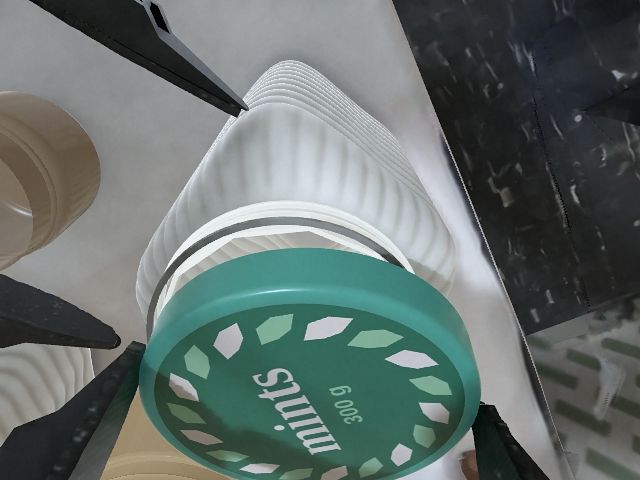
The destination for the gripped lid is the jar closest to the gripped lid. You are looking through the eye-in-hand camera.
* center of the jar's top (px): (289, 347)
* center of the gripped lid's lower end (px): (310, 372)
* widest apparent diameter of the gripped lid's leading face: 320 px
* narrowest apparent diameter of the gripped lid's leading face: 205 px
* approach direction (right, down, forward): [-0.01, -0.44, 0.90]
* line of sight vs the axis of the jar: 39.8 degrees
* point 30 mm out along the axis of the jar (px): (282, 428)
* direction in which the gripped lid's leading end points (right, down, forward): [0.02, -0.59, 0.80]
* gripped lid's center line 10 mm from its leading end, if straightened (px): (310, 399)
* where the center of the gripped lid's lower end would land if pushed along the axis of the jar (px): (311, 346)

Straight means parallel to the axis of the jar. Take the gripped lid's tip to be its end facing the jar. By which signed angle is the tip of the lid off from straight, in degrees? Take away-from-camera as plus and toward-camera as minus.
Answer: -10.2°

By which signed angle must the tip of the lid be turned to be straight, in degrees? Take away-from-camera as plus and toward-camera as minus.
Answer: +10.2°

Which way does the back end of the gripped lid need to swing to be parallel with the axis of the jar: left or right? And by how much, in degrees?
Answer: 1.0 degrees right

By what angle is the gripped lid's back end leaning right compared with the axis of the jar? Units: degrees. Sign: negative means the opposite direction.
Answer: -1.0

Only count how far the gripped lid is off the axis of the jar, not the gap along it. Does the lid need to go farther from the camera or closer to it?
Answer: Farther from the camera, by 1 mm.
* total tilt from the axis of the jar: 10.3 degrees
